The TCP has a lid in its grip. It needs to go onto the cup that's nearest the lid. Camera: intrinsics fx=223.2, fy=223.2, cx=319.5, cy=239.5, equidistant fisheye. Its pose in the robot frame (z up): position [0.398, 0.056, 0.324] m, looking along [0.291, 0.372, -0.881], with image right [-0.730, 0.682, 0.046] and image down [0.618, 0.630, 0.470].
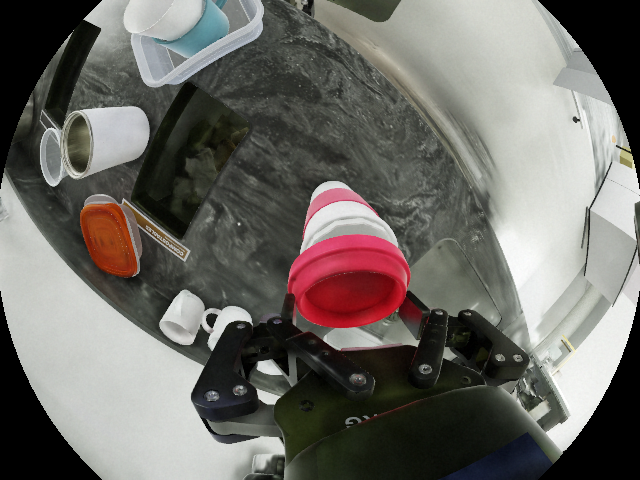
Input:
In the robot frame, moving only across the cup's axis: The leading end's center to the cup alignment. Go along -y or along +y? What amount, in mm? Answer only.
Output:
6.9 mm +y

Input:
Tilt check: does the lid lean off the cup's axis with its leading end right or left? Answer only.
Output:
right

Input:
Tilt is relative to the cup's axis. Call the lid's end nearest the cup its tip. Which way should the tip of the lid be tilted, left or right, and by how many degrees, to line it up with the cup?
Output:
Left, 5 degrees

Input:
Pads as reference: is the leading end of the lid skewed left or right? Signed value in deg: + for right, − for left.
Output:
0

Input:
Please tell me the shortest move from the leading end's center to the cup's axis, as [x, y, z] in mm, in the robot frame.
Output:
[-2.8, 6.9, 0.0]

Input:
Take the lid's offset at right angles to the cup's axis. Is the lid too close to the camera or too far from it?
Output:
Too close

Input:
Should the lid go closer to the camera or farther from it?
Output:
Farther

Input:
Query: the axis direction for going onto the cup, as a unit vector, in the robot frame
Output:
[0.00, 0.00, -1.00]

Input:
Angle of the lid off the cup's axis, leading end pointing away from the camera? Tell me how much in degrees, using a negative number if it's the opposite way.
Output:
-13

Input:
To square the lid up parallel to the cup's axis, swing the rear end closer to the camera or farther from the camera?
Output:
closer

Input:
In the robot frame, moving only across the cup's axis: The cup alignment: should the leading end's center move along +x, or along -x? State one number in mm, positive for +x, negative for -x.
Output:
-2.8

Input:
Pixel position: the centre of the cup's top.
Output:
(352, 265)

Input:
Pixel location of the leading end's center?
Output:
(348, 279)

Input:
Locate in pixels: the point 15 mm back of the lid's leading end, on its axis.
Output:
(351, 295)

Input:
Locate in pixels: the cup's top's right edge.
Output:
(397, 253)

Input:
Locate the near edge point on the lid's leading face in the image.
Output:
(334, 236)

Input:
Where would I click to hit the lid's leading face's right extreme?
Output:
(406, 266)

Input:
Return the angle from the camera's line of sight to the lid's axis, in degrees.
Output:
53

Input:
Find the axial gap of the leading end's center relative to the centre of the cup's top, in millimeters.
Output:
21.7

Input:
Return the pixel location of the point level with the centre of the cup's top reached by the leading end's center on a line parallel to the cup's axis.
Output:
(344, 263)

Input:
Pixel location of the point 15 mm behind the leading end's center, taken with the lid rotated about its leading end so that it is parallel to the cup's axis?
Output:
(351, 292)
